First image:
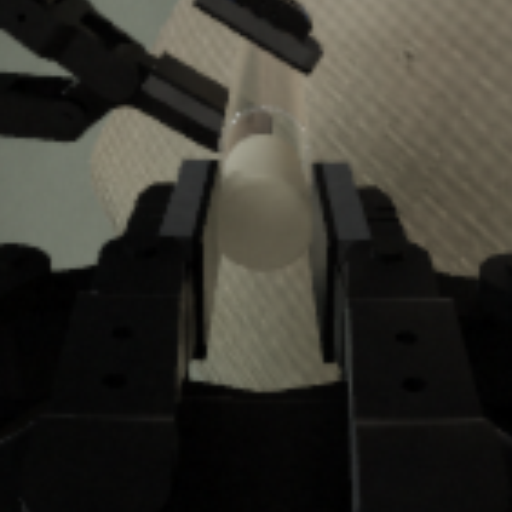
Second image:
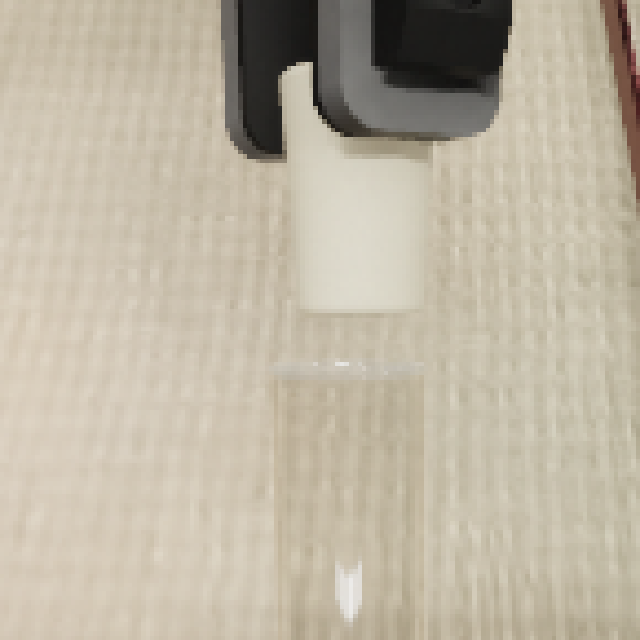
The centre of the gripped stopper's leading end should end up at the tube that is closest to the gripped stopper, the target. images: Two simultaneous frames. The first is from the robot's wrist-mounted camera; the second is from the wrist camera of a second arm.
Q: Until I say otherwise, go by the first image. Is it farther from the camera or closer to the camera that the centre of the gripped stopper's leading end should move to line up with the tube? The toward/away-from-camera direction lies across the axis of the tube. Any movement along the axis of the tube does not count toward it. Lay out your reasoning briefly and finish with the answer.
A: The first image: leading end at [263, 168], tube at [265, 150]
The second image: leading end at [360, 315], tube at [347, 364]
Let g be the gap along the axis, d the offset away from the first image's camera, and s the offset to the right in the first image
s ≈ -0.1 mm
In the first image it looks 4.0 mm out along the axis: 0.34 g + 0.94 d = 4.0
In the second image it looks 6.3 mm out along the axis: 1.0 g + 0.03 d + 0.06 s = 6.3
Solving: g = 6.2 mm, d = 2.0 mm
=> Closer
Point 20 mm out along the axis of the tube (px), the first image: [263, 183]
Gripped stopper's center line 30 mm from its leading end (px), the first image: [262, 227]
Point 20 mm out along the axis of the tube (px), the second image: [345, 204]
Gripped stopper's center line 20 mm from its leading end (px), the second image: [358, 154]
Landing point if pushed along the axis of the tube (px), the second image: [361, 363]
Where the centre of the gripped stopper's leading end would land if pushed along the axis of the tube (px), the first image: [264, 158]
